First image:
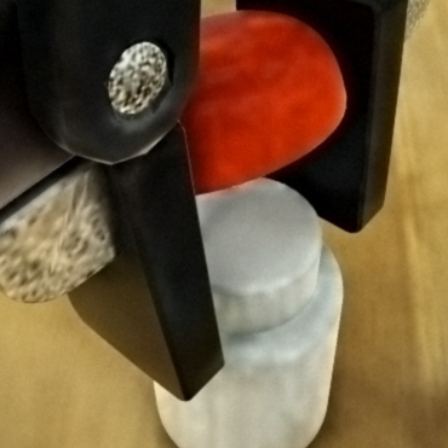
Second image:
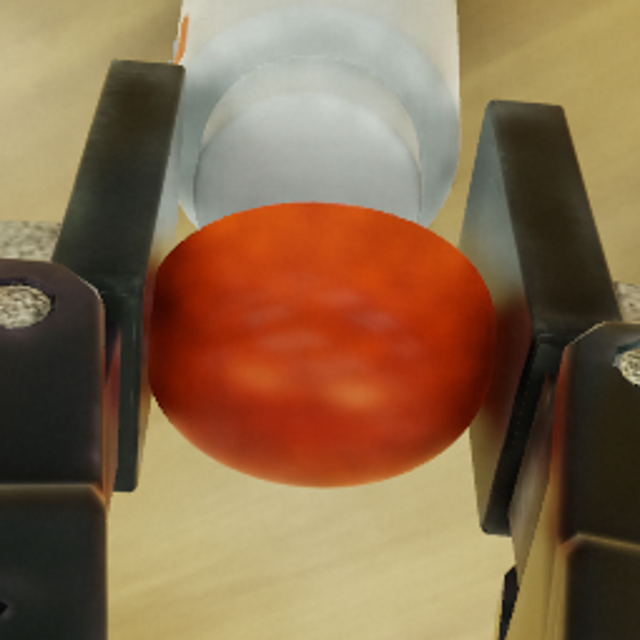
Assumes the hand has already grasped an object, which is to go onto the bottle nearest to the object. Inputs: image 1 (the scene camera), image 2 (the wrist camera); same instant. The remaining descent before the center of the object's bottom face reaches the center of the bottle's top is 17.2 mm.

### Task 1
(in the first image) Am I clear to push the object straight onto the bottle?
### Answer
No. Tilt the object's tail end 15° right and 13° towards the camera, pivoting on its leading end. Shift the object 0.0028 m right. Then slide it straight on.
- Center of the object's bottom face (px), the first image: (220, 127)
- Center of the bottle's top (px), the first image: (243, 227)
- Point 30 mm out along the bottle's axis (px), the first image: (247, 32)
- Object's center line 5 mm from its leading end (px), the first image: (209, 89)
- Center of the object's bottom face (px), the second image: (318, 317)
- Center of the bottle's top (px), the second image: (306, 202)
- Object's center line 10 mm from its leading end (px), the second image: (313, 413)
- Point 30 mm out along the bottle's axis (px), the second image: (294, 378)
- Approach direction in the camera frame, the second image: [0.07, -0.51, 0.86]
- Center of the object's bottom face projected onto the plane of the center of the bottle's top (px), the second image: (322, 223)
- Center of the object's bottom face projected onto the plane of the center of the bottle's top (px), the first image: (222, 227)

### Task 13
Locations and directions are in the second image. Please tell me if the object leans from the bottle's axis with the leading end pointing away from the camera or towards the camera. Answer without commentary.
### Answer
Towards

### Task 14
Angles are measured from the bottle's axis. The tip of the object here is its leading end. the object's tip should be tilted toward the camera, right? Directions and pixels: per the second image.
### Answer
no
